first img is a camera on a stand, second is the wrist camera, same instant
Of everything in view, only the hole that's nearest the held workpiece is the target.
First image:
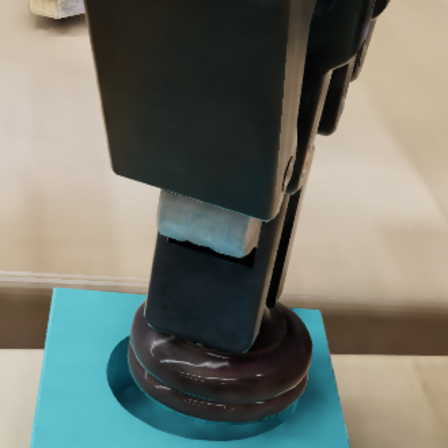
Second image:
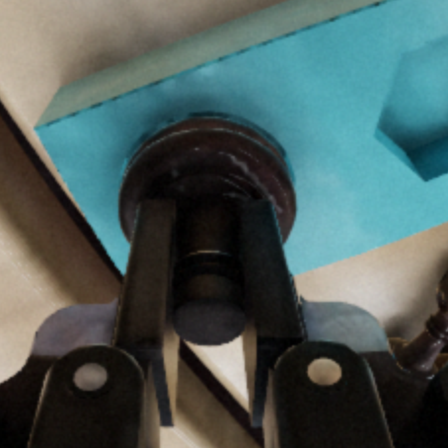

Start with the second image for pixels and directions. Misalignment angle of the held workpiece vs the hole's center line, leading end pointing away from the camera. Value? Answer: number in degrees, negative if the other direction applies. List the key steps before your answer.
Leading end at (206, 190)
30 mm back along its center line: (208, 288)
If it were straight, that would be at (208, 288)
The difference has a component of 0.0 px nearer to the camera
At about 4.18 px/mm, that's 0.0 / 4.18 = 0.0 mm
Its back end leans asin(0.0 / 30) = 0° that way
Answer: 0

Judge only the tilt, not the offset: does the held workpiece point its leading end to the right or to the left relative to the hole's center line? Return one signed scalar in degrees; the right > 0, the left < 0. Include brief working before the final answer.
Leading end at (206, 190)
30 mm back along its center line: (208, 288)
If it were straight, that would be at (208, 288)
The difference has a component of 0.7 px to the left
At about 5.97 px/mm, that's 0.7 / 5.97 = 0.1 mm
Its back end leans asin(0.1 / 30) = 0° that way
Answer: 0

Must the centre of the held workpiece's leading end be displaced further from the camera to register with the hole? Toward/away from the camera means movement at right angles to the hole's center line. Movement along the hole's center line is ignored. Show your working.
The second image: leading end at (206, 190), hole at (207, 193)
The first image: leading end at (217, 370), hole at (203, 377)
Let g be the gap along the axis, d the offset away from the second image's camera, and s the offset to the right in the second image
s ≈ 0.0 mm
In the second image it looks -0.7 mm out along the axis: 0.56 g + 0.83 d = -0.7
In the first image it looks 1.7 mm out along the axis: 0.8 g + 0.13 d - 0.58 s = 1.7
Solving: g = 2.5 mm, d = -2.6 mm
Answer: Yes
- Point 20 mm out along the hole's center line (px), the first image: (217, 295)
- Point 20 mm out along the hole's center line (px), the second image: (208, 251)
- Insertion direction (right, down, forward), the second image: [-0.01, -0.43, 0.90]
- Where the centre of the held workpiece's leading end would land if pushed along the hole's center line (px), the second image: (206, 184)
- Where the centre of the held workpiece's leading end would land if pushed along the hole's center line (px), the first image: (215, 380)
